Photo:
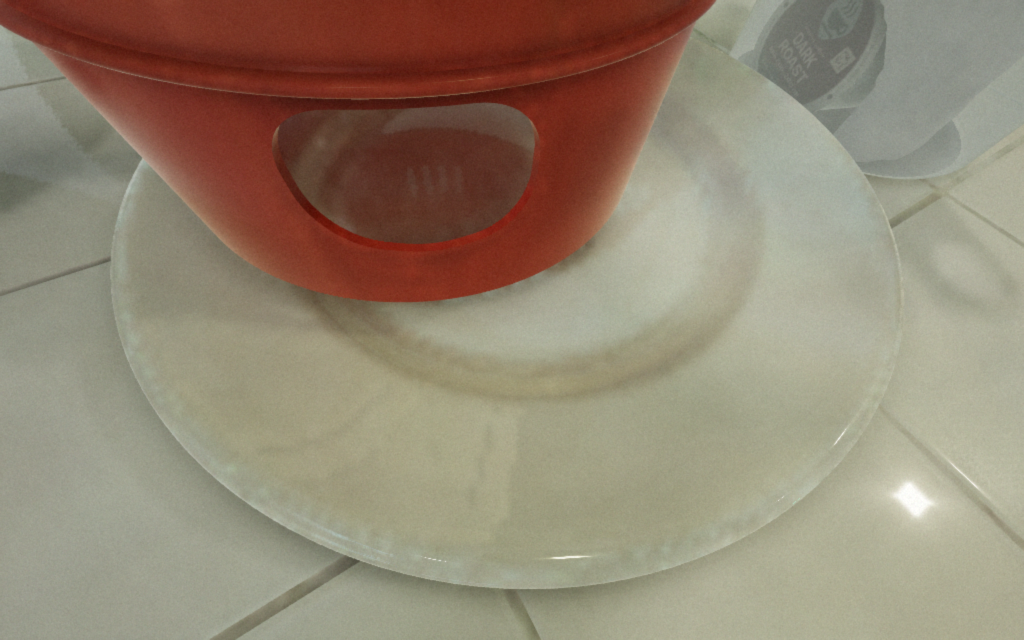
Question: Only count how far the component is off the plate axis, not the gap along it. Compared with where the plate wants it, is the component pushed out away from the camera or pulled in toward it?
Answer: Pushed out

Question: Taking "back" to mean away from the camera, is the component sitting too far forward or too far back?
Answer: too far back

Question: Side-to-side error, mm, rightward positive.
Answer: -29 mm
